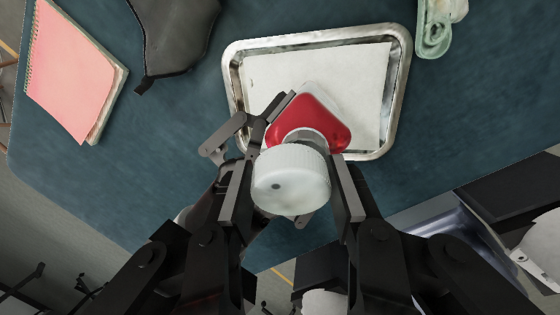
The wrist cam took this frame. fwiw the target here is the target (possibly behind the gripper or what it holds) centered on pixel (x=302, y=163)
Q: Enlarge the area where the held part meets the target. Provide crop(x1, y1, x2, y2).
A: crop(200, 80, 340, 220)
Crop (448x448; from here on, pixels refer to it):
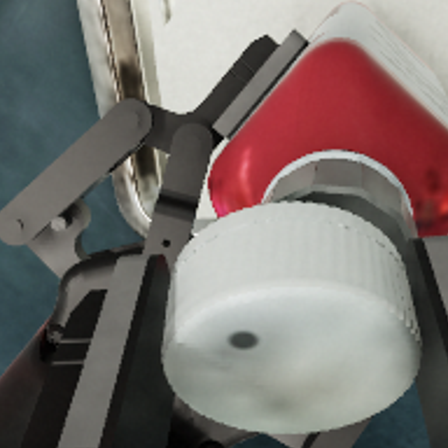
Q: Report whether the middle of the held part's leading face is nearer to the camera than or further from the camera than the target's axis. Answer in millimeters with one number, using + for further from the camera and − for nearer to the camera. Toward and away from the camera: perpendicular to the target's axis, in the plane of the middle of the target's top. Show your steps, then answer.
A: Leading end at (287, 288), target at (328, 267)
Gap along the axis ≈ 13.8 mm
Pushed straight on, it lands at (296, 252)
Its miss has a component of 7.9 px nearer to the camera
Scale that way ≈ 4.43 px/mm
Offset = 7.9 / 4.43 = 1.8 mm
=> -1.8
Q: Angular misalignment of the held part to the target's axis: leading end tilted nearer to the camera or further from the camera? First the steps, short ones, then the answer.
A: If it were straight, the held part would be seen about 32° from end-on
It's seen about 48° from end-on
Its tail end leans 48 - 32 = 16° further from the camera, so its leading end points nearer to the camera
=> Nearer
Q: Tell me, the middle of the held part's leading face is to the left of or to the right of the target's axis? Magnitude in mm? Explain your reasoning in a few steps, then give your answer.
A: Leading end at (287, 288), target at (328, 267)
Gap along the axis ≈ 13.8 mm
Pushed straight on, it lands at (296, 252)
Its miss has a component of 34.5 px to the left
Scale that way ≈ 5.08 px/mm
Offset = 34.5 / 5.08 = 6.8 mm
=> 6.8 mm left
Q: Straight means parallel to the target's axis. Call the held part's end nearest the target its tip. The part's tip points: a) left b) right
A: a
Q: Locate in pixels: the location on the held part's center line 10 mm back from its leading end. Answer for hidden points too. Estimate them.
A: (289, 334)
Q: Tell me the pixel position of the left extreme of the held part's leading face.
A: (170, 283)
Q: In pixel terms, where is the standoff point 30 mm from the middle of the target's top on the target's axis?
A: (315, 361)
